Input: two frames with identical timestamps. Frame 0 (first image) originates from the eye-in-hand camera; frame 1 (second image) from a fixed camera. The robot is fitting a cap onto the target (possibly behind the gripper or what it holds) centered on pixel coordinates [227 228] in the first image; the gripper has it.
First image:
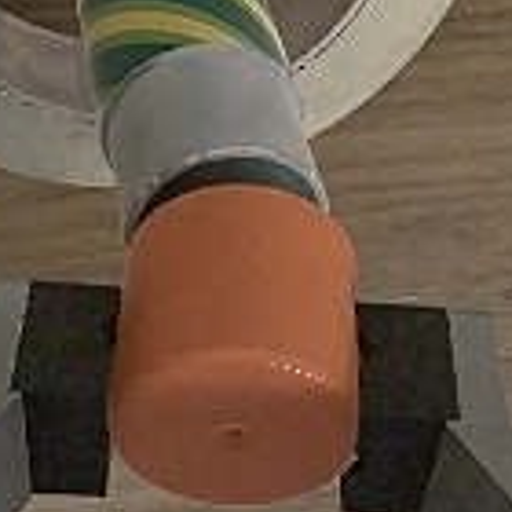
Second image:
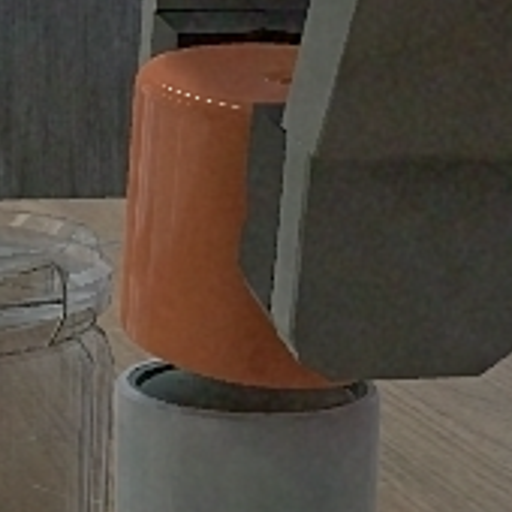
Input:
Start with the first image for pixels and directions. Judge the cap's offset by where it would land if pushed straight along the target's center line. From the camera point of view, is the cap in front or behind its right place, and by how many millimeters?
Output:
Behind, 1.6 mm
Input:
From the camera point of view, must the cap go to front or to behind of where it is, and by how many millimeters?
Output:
To front, 1.6 mm
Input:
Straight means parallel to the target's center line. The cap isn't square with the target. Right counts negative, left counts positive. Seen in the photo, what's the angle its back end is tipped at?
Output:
12°
